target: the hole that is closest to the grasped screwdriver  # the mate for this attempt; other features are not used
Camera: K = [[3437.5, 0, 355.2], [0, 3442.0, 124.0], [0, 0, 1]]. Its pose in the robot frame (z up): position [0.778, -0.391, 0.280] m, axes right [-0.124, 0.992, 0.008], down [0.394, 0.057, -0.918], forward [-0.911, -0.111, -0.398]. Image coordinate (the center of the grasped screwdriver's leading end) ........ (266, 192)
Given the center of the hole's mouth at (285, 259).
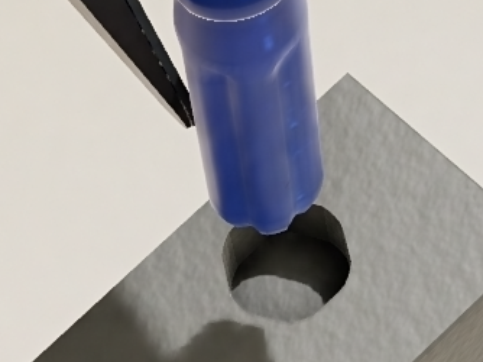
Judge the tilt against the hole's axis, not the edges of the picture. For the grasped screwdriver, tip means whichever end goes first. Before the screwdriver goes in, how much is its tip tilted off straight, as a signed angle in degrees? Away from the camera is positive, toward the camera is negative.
+3°

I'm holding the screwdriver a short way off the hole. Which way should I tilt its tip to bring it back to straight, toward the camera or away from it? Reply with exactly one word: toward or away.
toward

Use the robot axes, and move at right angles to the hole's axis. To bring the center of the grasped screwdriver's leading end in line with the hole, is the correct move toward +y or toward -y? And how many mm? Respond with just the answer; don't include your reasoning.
+y, 0.4 mm

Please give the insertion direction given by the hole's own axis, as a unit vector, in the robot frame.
[-0.64, 0.00, -0.77]

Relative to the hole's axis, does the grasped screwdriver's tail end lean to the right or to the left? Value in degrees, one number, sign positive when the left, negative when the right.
-1

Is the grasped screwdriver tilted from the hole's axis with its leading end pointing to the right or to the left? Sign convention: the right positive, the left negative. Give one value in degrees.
-1

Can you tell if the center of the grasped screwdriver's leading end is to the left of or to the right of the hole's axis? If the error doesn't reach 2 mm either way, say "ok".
ok

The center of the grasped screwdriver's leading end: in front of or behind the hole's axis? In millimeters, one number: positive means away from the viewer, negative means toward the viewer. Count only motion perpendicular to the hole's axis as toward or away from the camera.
-0.6

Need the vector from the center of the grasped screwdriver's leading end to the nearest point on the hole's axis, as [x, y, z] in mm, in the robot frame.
[-0.6, 0.4, 0.5]

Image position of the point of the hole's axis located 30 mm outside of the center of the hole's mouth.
(261, 146)

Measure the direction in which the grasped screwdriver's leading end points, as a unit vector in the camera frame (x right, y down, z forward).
[0.04, 0.41, 0.91]

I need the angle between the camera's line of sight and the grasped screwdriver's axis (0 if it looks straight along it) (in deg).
23°

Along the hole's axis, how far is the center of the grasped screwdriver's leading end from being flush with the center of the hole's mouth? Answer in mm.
19.6 mm

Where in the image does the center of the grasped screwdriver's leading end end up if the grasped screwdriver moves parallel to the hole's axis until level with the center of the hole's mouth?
(281, 264)

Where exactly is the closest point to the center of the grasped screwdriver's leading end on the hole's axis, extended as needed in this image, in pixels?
(270, 187)

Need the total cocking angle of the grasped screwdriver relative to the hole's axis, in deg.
4°
